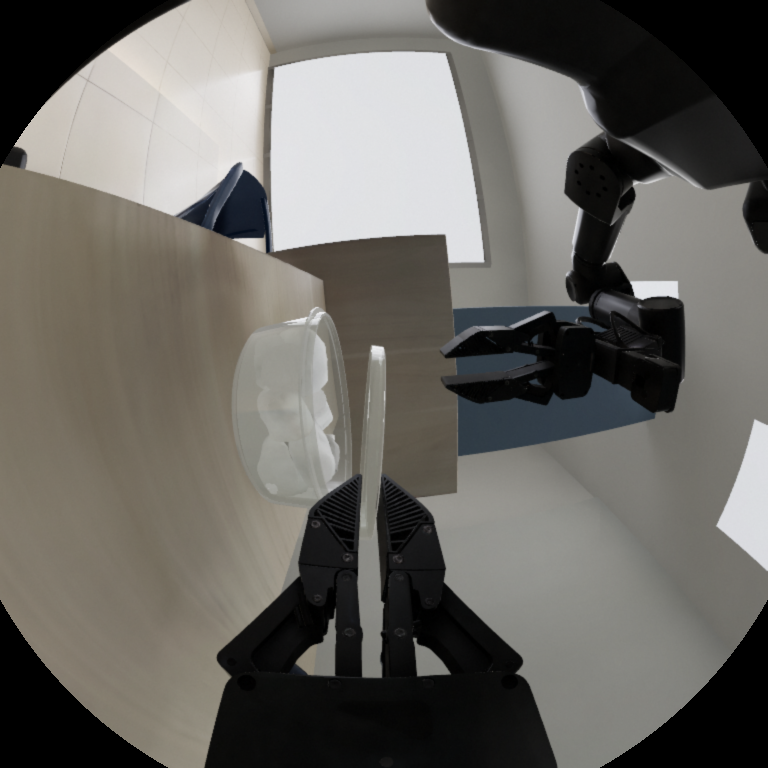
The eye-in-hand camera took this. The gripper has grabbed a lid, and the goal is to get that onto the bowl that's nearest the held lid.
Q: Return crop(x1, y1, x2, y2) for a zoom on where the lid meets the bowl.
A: crop(100, 200, 520, 620)
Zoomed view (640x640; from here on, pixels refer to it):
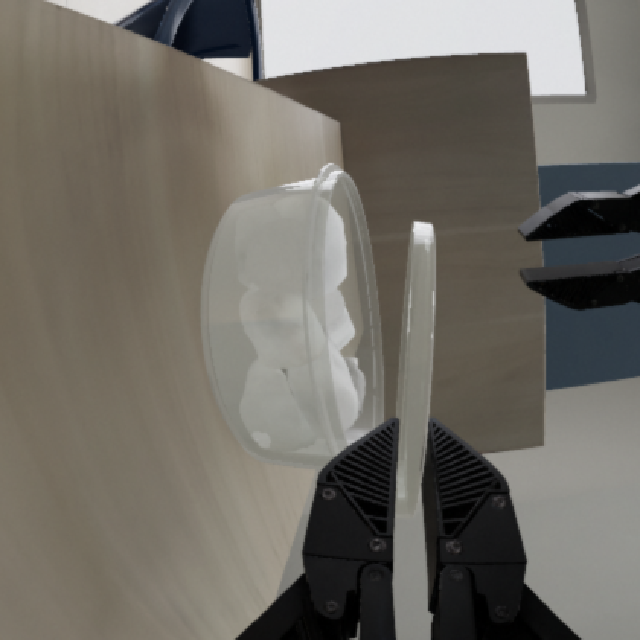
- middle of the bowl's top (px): [361, 324]
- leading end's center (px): [400, 369]
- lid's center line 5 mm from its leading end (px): [410, 370]
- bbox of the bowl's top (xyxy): [321, 170, 384, 477]
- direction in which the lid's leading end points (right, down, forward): [-0.99, -0.08, -0.07]
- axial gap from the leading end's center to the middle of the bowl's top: 15 mm
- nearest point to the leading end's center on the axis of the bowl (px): [392, 321]
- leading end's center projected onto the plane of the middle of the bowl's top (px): [372, 371]
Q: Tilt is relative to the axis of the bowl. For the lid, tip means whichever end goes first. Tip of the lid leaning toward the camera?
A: Yes
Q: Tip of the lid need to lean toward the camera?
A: No
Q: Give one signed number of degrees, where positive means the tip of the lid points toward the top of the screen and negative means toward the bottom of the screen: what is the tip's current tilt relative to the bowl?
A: 9
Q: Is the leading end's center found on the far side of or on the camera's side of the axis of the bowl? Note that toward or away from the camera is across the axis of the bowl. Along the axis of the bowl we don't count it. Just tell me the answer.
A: far side
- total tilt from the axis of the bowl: 11°
